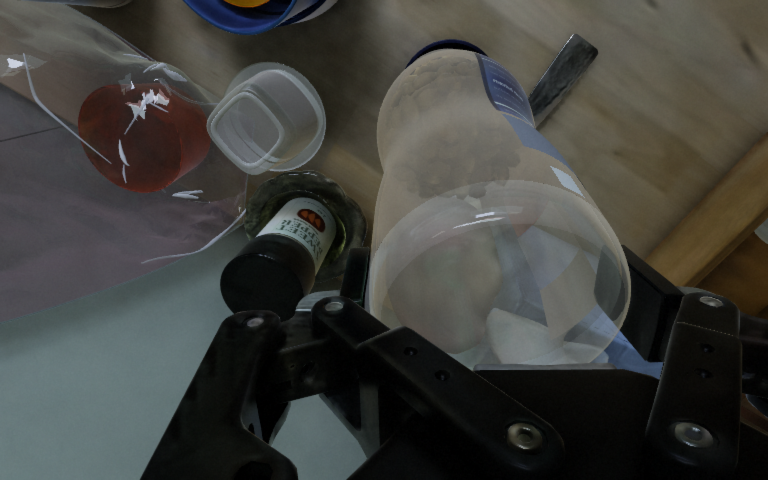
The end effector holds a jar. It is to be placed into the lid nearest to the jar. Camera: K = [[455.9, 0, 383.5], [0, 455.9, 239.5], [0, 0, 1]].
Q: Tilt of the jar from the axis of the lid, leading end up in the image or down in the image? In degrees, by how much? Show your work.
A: Leading end at (443, 98)
50 mm back along its center line: (451, 130)
If it were straight, that would be at (444, 109)
The difference has a component of 21.2 px down in the image
At about 1.85 px/mm, that's 21.2 / 1.85 = 11.5 mm
Its tail end leans asin(11.5 / 50) = 13° that way, so its leading end points up in the image
So: 13° up

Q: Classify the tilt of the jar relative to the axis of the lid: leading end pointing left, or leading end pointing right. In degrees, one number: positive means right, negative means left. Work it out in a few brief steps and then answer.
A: Leading end at (443, 98)
50 mm back along its center line: (451, 130)
If it were straight, that would be at (444, 109)
The difference has a component of 8.6 px right
At about 1.82 px/mm, that's 8.6 / 1.82 = 4.7 mm
Its tail end leans asin(4.7 / 50) = 5° that way, so its leading end points left
So: -5

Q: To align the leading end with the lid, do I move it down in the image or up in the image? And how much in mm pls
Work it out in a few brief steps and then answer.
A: Leading end at (443, 98), lid at (448, 93)
Gap along the axis ≈ 8.9 mm
Pushed straight in, it lands at (443, 96)
Its miss has a component of 2.7 px down in the image
Scale that way ≈ 1.57 px/mm
Offset = 2.7 / 1.57 = 1.7 mm
So: 1.7 mm up

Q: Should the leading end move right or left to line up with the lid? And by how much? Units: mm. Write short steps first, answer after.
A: Leading end at (443, 98), lid at (448, 93)
Gap along the axis ≈ 8.9 mm
Pushed straight in, it lands at (443, 96)
Its miss has a component of 4.3 px left
Scale that way ≈ 1.52 px/mm
Offset = 4.3 / 1.52 = 2.8 mm
So: 2.8 mm right
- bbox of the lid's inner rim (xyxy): [401, 42, 496, 140]
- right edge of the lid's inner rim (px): (496, 94)
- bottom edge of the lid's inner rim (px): (445, 141)
